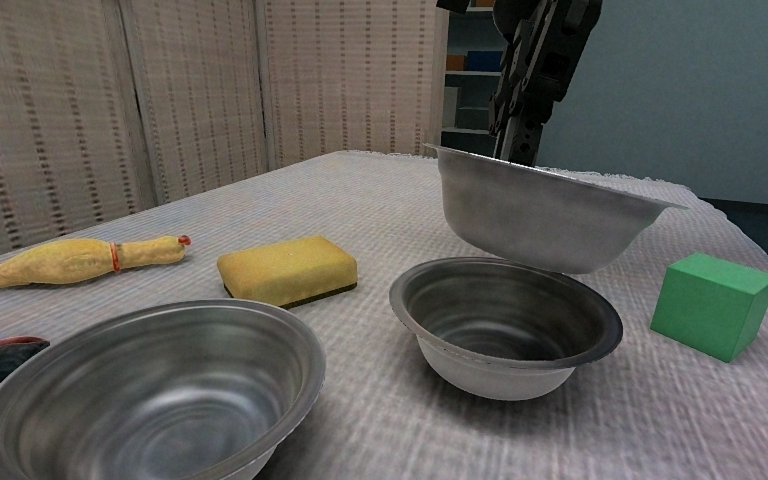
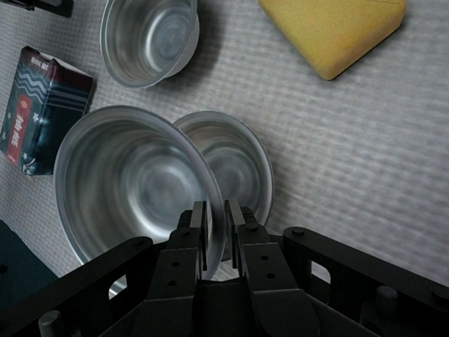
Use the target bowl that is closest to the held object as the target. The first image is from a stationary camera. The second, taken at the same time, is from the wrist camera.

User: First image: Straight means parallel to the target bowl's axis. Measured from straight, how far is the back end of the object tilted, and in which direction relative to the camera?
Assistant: 11°, away from the camera

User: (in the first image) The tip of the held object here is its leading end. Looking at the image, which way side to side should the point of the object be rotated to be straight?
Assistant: Right

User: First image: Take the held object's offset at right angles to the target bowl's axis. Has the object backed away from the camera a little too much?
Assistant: No

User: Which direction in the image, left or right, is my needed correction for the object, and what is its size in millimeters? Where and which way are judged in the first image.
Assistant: Left, 6.8 mm
